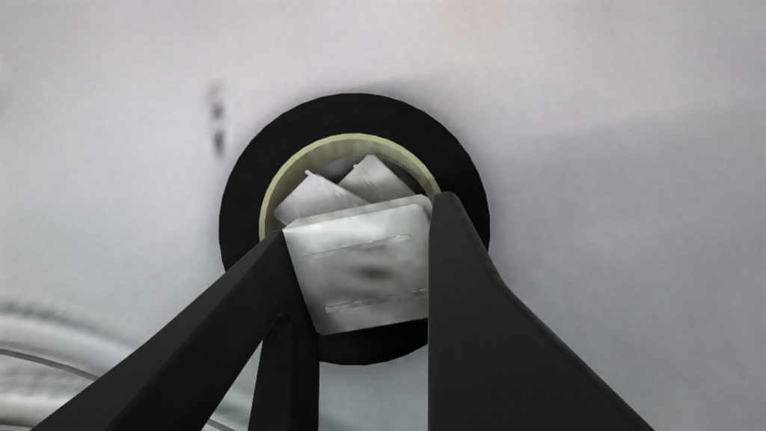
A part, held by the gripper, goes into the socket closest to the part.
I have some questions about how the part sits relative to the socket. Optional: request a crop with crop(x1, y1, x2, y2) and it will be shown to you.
crop(200, 40, 570, 410)
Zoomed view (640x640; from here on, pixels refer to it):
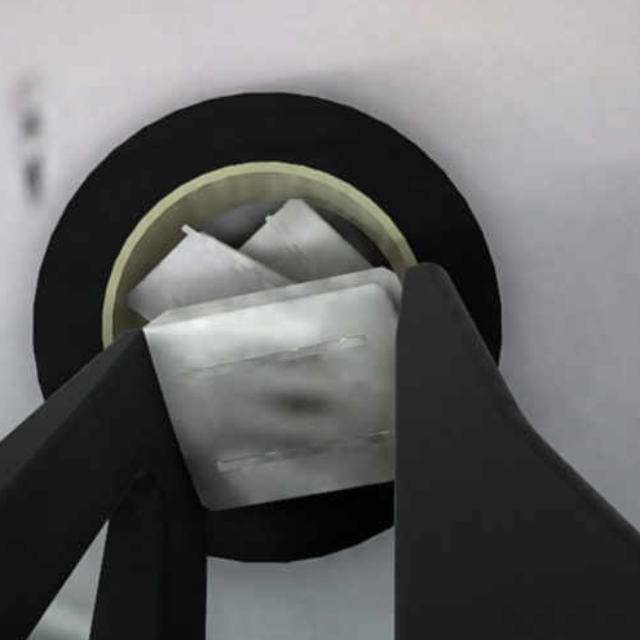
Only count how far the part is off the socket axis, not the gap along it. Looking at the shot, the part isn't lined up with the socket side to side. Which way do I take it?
Left
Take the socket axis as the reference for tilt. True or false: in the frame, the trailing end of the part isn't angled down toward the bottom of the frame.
False
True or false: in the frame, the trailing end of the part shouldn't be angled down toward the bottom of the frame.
True
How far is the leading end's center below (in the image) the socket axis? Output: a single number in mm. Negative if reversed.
+6
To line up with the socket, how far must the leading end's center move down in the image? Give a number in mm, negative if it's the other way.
-6
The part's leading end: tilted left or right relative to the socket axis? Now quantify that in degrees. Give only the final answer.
Right, 8°
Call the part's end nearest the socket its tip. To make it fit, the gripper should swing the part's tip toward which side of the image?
Left
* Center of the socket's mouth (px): [264, 324]
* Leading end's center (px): [311, 372]
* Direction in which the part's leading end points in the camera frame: [0.17, -0.24, 0.95]
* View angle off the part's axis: 21°
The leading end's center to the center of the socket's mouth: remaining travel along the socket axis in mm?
Hard to tell when looking along the axis: probably 8 to 20 mm. A look from the side would settle it.
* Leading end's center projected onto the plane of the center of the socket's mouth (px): [315, 370]
